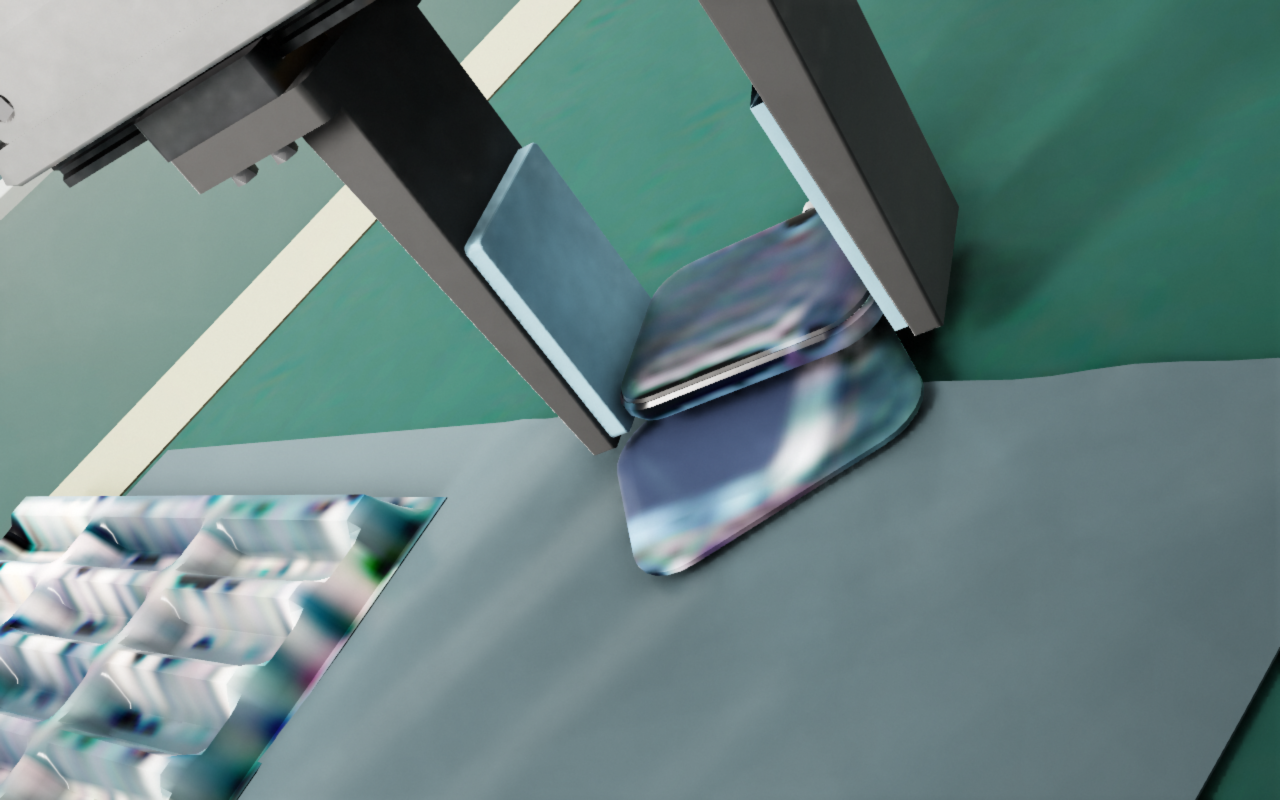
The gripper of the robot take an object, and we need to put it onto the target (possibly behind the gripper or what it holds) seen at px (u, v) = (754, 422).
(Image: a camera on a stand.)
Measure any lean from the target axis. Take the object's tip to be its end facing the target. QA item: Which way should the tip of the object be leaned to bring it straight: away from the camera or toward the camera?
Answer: The tip should be leaned 2° away from the camera.
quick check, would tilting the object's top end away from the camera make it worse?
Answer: yes
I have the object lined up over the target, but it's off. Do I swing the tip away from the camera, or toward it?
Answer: Away from the camera.
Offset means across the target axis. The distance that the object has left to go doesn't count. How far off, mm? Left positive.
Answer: -11.7 mm
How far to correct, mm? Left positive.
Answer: 11.7 mm
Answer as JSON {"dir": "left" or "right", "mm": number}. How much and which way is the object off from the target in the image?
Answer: {"dir": "right", "mm": 11.7}
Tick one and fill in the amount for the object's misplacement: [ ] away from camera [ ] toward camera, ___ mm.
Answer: Away from camera, 18.8 mm
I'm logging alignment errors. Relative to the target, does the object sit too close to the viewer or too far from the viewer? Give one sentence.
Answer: It sits too far from the viewer.
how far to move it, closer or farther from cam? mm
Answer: closer, 18.8 mm
